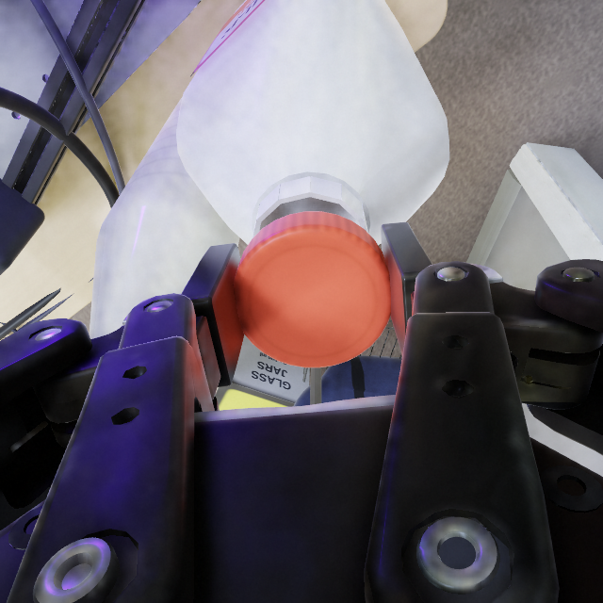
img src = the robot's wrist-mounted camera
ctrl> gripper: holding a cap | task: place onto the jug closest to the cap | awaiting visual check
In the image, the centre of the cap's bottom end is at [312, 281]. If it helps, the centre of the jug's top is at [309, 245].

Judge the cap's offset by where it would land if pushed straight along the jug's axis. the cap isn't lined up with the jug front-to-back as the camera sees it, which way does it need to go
forward, toward the camera

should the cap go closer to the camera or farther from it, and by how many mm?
closer to the camera, 0.9 mm

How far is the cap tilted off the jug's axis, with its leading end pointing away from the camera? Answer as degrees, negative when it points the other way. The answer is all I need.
13

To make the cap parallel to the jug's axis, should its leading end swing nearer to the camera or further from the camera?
nearer

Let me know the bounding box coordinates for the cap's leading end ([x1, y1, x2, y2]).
[238, 209, 386, 343]

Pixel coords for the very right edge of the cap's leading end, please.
[387, 282]

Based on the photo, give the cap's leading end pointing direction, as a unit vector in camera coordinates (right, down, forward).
[0.02, -0.48, 0.88]

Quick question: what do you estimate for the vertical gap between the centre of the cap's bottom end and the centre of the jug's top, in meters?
0.0152

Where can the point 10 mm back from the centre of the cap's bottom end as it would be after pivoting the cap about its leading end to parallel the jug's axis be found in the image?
[312, 306]

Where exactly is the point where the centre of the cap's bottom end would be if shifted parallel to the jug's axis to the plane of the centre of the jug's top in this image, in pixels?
[313, 247]
